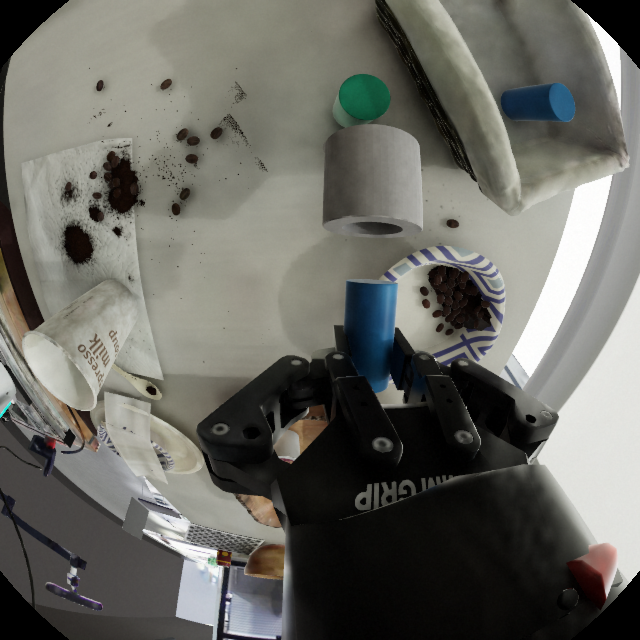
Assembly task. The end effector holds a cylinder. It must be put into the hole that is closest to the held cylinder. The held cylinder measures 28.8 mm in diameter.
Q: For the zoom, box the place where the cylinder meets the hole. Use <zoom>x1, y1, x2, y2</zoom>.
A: <zoom>260, 200, 510, 450</zoom>
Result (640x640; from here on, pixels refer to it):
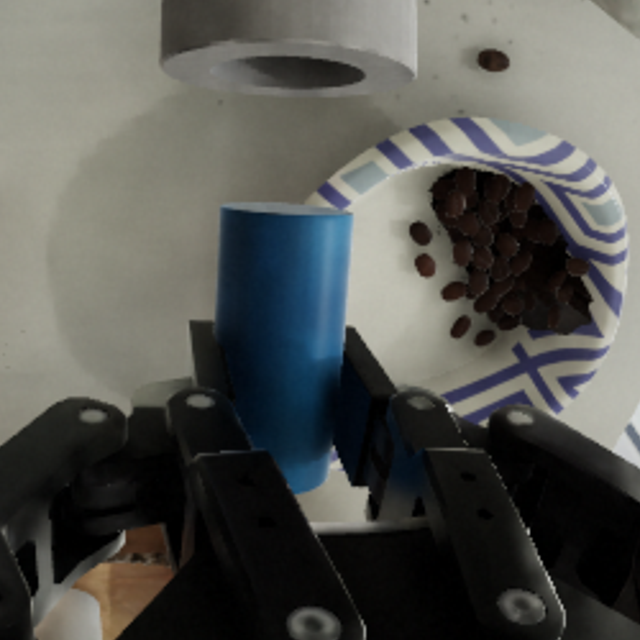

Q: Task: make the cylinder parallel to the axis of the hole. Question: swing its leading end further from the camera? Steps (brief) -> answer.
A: Leading end at (287, 208)
50 mm back along its center line: (271, 428)
If it were straight, that would be at (274, 437)
The difference has a component of 6.7 px further from the camera
At about 1.25 px/mm, that's 6.7 / 1.25 = 5.4 mm
Its rear end leans asin(5.4 / 50) = 6° that way, so its leading end points nearer to the camera
=> yes

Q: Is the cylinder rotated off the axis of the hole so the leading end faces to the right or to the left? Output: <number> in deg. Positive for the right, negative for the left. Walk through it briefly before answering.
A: Leading end at (287, 208)
50 mm back along its center line: (271, 428)
If it were straight, that would be at (274, 437)
The difference has a component of 3.4 px to the left
At about 4.43 px/mm, that's 3.4 / 4.43 = 0.8 mm
Its rear end leans asin(0.8 / 50) = 1° that way, so its leading end points to the right
=> +1
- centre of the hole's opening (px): (288, 73)
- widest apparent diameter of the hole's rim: 154 px
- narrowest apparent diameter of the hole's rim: 32 px
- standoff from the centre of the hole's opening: 28.3 mm
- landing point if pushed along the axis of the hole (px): (290, 77)
